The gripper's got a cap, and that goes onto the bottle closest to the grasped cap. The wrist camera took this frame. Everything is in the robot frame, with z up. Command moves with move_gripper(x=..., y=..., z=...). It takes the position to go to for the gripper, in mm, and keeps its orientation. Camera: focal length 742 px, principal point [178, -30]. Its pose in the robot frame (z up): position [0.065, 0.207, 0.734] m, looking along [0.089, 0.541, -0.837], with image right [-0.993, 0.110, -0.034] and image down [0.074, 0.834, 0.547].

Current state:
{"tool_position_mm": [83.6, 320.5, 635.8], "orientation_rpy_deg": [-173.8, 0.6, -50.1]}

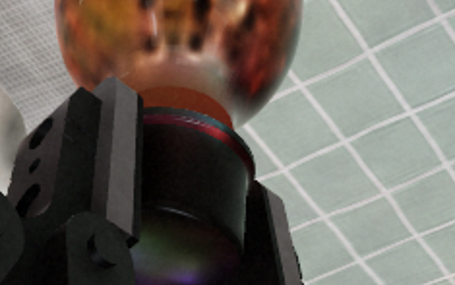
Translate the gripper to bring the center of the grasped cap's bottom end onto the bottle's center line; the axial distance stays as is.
move_gripper(x=84.0, y=320.8, z=635.8)
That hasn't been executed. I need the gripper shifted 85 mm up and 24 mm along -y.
move_gripper(x=83.6, y=296.5, z=720.8)
